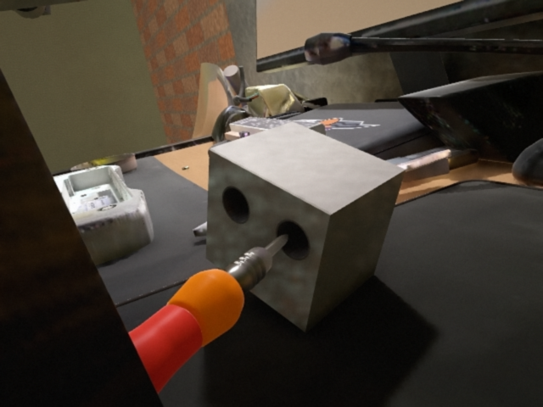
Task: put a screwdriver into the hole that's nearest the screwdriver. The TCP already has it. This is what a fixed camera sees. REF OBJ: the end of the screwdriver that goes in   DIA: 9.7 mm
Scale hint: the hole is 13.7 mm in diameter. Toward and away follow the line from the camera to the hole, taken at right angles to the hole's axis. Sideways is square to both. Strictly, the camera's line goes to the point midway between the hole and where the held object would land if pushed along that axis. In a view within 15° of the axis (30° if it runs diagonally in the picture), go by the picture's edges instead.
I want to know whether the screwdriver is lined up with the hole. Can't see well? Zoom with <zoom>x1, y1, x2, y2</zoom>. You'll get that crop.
<zoom>170, 170, 310, 310</zoom>
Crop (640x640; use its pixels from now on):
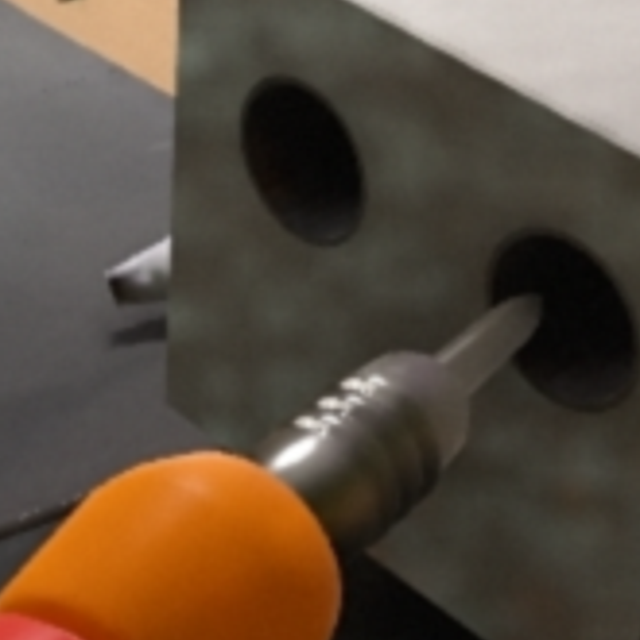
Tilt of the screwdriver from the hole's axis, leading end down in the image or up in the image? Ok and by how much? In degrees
Up, 7°
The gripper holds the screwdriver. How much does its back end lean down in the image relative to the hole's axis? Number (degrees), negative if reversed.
7
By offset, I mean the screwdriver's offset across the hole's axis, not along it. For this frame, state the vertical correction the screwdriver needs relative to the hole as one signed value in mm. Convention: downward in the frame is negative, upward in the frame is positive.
-2.2 mm
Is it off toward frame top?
Yes
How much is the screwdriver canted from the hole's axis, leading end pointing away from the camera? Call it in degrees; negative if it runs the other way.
9
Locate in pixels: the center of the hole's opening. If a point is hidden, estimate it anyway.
[561, 320]
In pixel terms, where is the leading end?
[538, 299]
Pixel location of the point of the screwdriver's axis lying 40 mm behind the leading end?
[205, 588]
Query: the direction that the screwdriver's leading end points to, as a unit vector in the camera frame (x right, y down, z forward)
[0.51, -0.36, 0.78]
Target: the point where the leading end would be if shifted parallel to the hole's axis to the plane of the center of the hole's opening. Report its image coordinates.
[552, 291]
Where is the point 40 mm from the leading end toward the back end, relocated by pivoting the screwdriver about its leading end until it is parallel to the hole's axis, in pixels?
[109, 552]
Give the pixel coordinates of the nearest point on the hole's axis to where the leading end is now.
[547, 328]
